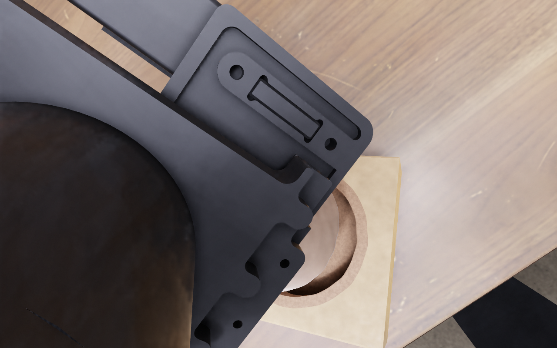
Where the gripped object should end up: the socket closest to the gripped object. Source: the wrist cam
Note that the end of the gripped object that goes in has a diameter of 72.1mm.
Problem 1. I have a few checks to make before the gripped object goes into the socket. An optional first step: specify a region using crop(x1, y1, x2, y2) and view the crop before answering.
crop(170, 108, 410, 348)
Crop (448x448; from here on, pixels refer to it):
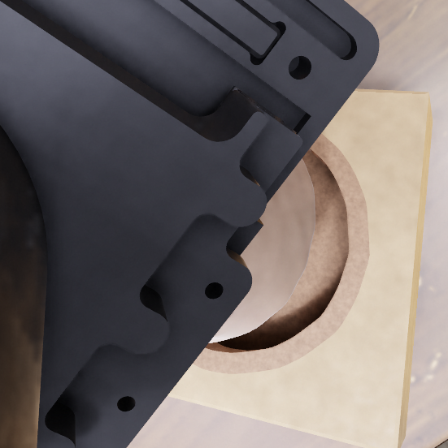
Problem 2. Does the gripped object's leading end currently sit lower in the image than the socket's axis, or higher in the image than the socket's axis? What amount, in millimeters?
Higher, 0.4 mm
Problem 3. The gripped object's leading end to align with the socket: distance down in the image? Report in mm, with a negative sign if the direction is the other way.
0.4
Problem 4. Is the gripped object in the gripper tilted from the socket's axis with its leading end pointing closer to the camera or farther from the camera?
Closer
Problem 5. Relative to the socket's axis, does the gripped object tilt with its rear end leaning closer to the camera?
No
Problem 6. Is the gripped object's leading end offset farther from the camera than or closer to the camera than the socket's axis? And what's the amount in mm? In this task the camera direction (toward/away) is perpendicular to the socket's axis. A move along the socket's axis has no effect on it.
Farther, 3.9 mm
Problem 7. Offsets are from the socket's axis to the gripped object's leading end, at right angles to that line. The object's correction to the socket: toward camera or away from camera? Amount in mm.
Toward camera, 3.9 mm.
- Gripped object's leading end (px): (211, 222)
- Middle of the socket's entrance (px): (234, 232)
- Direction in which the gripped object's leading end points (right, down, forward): [0.55, 0.29, 0.79]
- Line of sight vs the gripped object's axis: 34°
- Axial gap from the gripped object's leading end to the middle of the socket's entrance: 12.2 mm
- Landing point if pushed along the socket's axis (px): (224, 227)
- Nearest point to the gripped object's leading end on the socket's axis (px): (221, 227)
